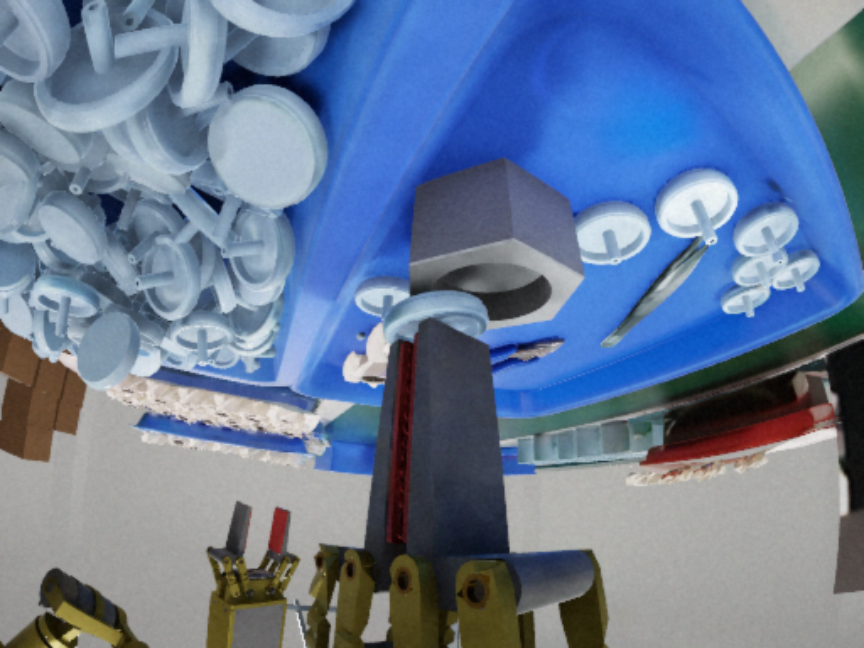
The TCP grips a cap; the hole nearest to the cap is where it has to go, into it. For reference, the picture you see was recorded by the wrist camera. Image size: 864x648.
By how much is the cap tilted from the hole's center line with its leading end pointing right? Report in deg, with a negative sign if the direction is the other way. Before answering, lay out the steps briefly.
Leading end at (434, 314)
10 mm back along its center line: (438, 344)
If it were straight, that would be at (432, 344)
The difference has a component of 5.7 px right
At about 3.35 px/mm, that's 5.7 / 3.35 = 1.7 mm
Its back end leans asin(1.7 / 10) = 10° that way, so its leading end points left
Answer: -10
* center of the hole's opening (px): (491, 296)
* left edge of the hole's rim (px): (430, 295)
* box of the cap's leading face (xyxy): [384, 290, 482, 333]
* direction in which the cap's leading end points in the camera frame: [-0.13, -0.91, 0.39]
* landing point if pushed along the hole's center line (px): (434, 298)
